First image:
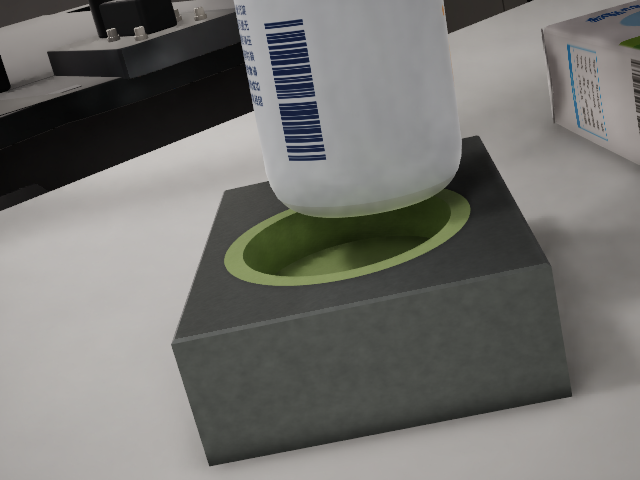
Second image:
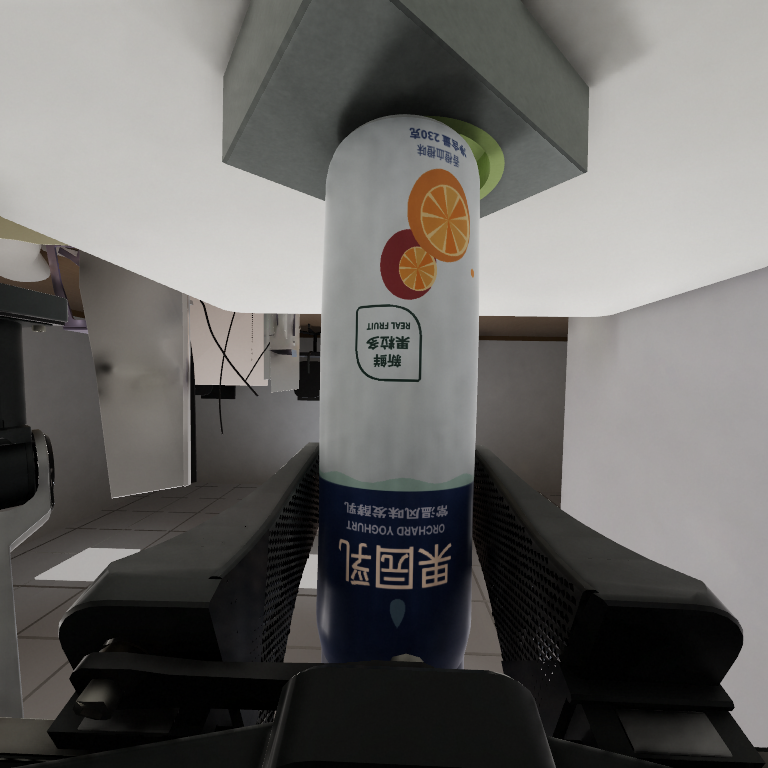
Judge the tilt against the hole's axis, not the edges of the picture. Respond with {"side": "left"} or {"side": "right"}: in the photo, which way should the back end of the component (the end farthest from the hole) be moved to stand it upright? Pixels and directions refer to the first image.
{"side": "left"}
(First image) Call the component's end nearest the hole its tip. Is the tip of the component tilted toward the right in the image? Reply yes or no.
no
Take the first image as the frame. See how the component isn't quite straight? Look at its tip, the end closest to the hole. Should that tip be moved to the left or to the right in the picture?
Right
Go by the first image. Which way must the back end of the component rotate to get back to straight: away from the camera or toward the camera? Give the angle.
Toward the camera, 2.9°
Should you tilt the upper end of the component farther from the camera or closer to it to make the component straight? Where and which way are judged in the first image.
closer
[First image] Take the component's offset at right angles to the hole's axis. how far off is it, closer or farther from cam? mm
farther, 13.4 mm
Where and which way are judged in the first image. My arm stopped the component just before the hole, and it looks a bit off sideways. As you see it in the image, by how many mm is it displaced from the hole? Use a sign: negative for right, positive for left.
-7.8 mm
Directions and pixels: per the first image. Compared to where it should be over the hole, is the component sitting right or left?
right
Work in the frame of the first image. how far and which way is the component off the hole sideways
7.8 mm right
